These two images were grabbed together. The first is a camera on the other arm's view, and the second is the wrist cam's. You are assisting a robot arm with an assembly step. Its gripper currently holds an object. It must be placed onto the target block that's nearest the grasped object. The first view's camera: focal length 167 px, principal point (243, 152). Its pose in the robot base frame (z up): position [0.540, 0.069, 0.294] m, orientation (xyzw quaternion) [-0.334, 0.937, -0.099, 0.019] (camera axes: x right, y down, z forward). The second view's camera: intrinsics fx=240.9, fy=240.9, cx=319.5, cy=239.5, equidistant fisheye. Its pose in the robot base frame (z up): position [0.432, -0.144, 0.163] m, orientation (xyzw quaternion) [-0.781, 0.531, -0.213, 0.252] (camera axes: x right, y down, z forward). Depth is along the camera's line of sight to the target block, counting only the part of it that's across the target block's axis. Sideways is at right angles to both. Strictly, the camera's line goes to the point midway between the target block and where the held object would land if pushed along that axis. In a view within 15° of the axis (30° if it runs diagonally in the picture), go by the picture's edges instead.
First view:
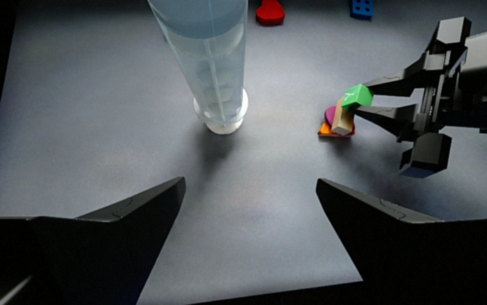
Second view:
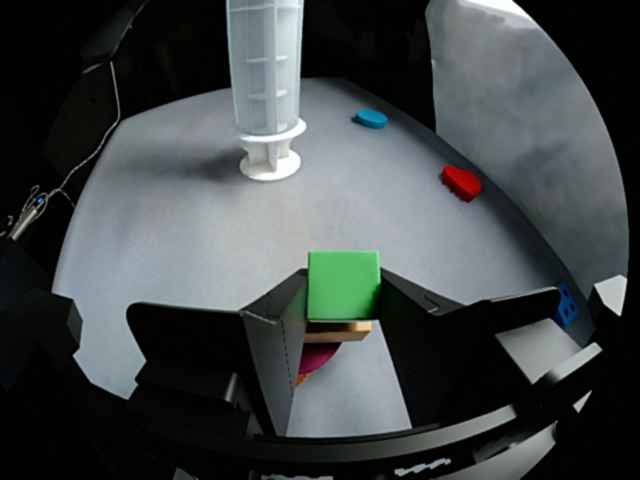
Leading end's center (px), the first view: (349, 102)
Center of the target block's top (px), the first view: (348, 113)
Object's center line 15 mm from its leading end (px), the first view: (358, 99)
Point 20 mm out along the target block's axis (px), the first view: (356, 107)
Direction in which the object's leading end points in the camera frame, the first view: [-0.28, 0.02, 0.96]
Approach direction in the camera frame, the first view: [-0.03, 0.20, 0.98]
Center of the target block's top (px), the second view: (314, 312)
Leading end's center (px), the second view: (339, 294)
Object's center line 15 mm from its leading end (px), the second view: (342, 289)
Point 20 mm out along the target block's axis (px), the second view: (317, 296)
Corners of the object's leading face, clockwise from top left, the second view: (311, 266), (368, 266), (370, 321), (309, 321)
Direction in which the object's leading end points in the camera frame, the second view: [0.02, 0.36, 0.93]
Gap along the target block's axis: 9.0 mm
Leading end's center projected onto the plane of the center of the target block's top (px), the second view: (337, 301)
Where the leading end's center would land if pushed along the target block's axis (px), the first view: (345, 105)
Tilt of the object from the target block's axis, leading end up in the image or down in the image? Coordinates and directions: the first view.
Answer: Up
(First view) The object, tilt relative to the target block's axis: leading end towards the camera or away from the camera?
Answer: Towards
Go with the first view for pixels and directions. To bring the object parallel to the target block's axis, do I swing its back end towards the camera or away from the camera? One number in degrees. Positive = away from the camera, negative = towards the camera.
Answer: -7
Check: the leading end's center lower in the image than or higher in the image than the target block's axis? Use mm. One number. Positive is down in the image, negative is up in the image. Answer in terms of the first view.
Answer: -12.4
